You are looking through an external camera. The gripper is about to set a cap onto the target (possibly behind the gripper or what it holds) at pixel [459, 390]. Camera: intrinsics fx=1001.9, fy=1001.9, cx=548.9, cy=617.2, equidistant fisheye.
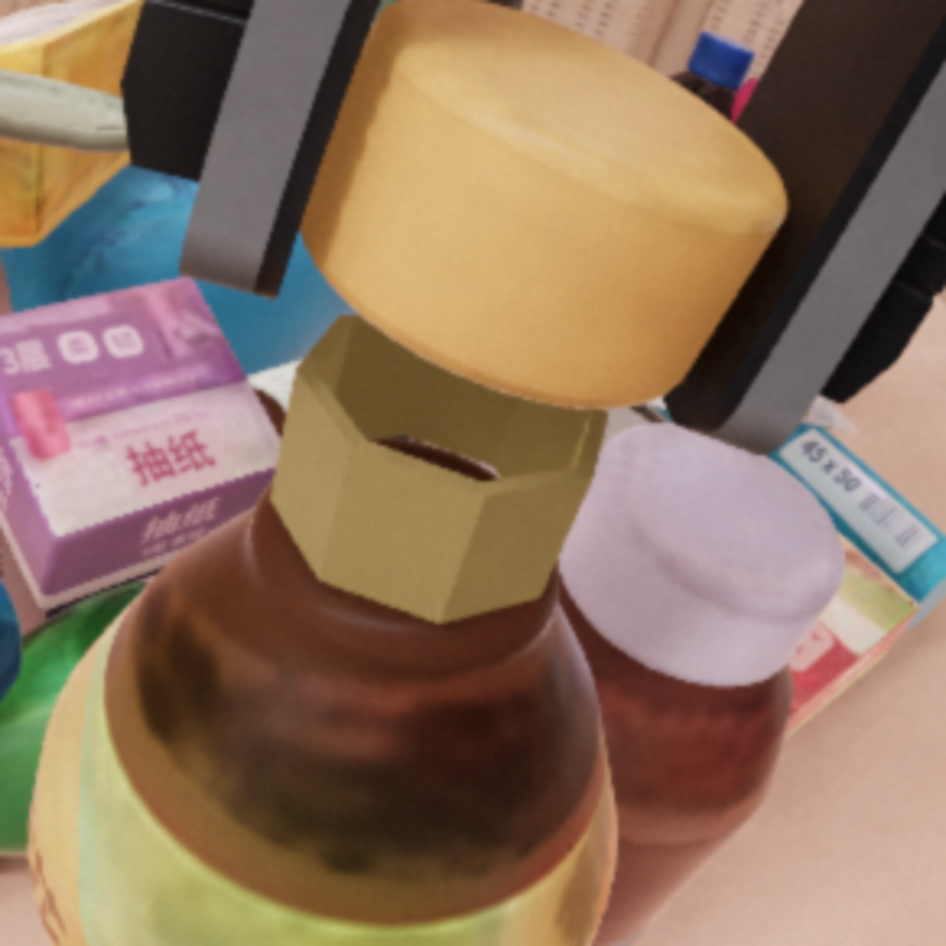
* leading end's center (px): (496, 277)
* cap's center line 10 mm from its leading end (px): (555, 163)
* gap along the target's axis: 10.0 mm
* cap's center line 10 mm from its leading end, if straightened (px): (539, 155)
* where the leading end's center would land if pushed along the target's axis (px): (459, 387)
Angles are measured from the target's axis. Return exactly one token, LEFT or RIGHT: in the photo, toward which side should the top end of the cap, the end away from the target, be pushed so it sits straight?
LEFT
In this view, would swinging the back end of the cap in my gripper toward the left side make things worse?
No
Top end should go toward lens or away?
away
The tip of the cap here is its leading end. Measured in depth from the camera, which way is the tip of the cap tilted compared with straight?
Away from the camera
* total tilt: 7°
